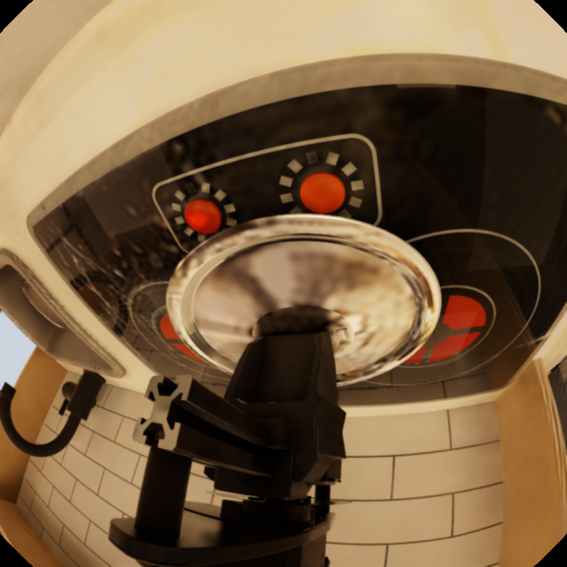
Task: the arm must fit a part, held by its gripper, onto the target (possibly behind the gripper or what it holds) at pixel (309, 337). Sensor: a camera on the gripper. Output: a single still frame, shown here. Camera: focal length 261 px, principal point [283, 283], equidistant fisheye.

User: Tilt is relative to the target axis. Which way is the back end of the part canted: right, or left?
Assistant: It's canted right.
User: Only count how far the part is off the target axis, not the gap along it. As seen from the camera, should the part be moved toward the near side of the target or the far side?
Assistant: far
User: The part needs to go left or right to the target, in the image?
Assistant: Right
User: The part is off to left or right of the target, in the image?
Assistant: Left
